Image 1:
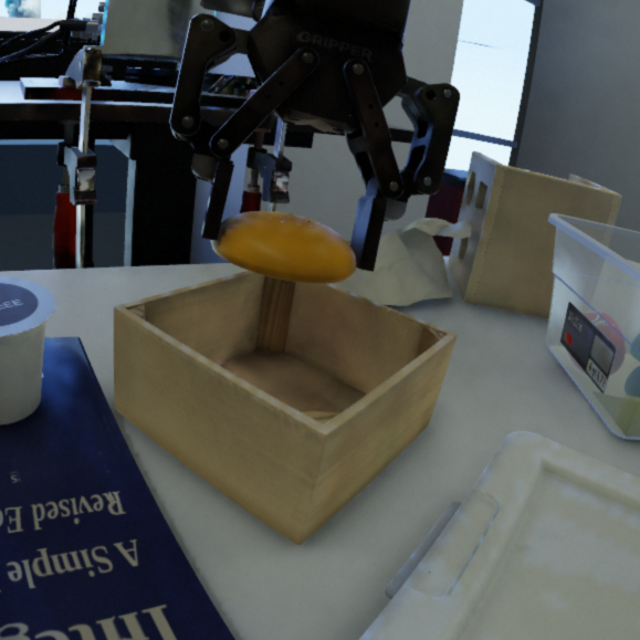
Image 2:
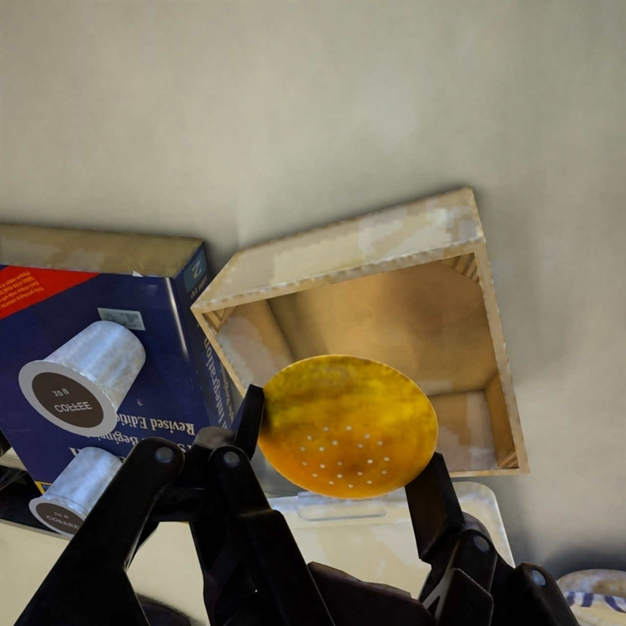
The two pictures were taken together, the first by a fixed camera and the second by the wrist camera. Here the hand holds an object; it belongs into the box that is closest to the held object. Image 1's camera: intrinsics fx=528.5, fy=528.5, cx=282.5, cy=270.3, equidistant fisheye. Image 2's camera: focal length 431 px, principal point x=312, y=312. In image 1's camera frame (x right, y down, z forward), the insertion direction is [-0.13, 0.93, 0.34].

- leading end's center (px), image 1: x=282, y=259
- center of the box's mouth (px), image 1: x=295, y=323
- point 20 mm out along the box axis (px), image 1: x=300, y=287
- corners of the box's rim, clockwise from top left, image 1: x=124, y=309, x=278, y=265, x=448, y=333, x=325, y=427
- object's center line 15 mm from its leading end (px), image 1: x=288, y=230
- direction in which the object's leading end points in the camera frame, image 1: [-0.20, 0.94, 0.28]
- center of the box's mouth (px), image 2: x=364, y=392
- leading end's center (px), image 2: x=344, y=421
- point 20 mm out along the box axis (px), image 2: x=359, y=423
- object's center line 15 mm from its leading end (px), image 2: x=341, y=450
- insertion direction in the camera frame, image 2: [0.22, -0.54, 0.81]
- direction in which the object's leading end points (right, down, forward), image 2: [0.14, -0.54, 0.83]
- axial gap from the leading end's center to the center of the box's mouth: 31.1 mm
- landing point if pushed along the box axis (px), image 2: x=354, y=372
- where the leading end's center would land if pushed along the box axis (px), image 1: x=274, y=314

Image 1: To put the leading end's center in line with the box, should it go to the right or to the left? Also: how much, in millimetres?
11.4 mm right

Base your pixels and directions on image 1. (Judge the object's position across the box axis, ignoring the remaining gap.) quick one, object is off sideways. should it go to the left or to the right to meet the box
to the right

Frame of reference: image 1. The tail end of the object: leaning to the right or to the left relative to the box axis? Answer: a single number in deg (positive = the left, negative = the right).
-4

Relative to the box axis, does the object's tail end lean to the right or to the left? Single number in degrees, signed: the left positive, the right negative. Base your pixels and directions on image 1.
-4

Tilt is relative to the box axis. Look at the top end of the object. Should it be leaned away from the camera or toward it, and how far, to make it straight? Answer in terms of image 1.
Toward the camera, 3 degrees

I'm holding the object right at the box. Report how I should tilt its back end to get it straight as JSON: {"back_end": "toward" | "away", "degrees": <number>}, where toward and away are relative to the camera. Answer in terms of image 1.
{"back_end": "toward", "degrees": 3}

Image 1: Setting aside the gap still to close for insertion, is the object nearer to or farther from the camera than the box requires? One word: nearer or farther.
farther

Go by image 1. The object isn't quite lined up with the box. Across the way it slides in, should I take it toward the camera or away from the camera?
toward

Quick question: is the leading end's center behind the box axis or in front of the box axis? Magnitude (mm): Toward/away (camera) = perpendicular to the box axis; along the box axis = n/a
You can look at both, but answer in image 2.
11.7 mm in front
